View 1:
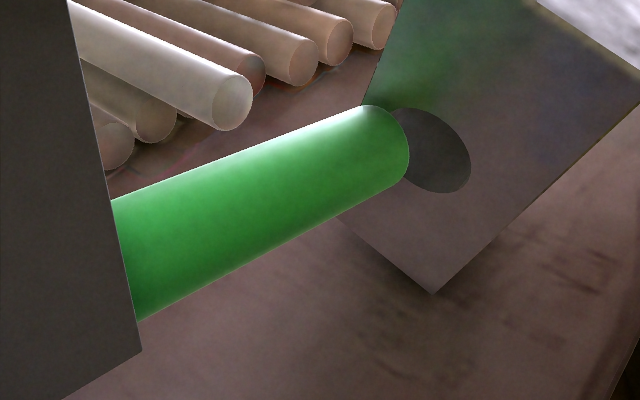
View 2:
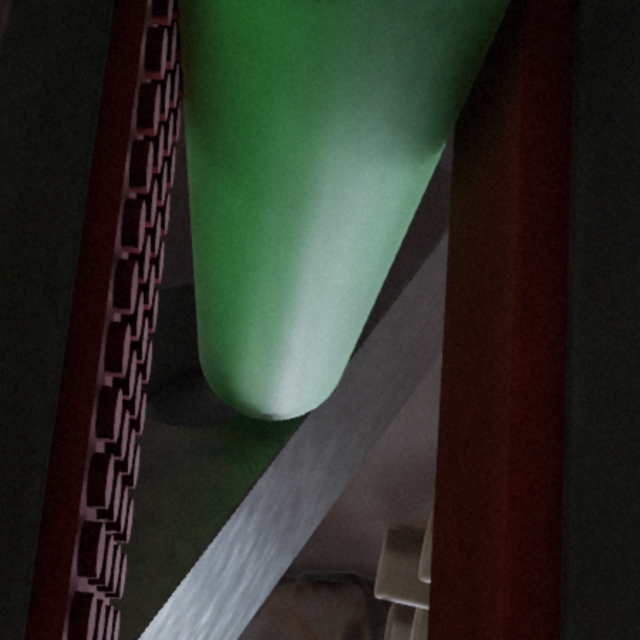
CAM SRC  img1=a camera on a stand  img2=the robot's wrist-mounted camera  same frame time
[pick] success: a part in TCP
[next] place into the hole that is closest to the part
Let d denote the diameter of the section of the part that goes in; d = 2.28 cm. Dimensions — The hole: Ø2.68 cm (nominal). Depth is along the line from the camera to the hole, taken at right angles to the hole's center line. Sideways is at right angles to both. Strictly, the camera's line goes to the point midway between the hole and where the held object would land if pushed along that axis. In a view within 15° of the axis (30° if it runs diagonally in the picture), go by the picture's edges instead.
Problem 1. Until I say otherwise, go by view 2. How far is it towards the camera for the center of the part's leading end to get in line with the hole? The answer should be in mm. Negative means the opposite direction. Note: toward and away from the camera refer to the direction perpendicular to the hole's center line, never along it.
-2.7
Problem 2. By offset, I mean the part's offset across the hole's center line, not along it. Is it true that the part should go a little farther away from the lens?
Yes
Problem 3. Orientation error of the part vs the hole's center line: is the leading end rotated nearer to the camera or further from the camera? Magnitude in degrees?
18° further
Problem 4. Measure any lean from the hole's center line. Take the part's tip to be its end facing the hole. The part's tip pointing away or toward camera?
away
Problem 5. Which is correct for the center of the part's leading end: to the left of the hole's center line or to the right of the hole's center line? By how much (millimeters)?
12.2 mm right
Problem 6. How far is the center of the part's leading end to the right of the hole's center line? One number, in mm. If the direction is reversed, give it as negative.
12.2
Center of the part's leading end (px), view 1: (376, 145)
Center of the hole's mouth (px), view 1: (423, 152)
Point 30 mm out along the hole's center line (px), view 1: (355, 227)
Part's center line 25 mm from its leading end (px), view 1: (309, 176)
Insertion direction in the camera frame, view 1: [0.61, -0.62, 0.49]
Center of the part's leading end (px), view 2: (272, 350)
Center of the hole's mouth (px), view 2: (194, 352)
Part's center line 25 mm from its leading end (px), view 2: (281, 298)
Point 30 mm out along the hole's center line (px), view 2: (178, 231)
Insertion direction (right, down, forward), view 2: [0.01, 0.50, 0.87]
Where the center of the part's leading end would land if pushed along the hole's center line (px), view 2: (272, 361)
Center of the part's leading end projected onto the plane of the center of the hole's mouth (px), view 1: (383, 138)
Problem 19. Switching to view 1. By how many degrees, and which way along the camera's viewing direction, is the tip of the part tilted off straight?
10° away from the camera
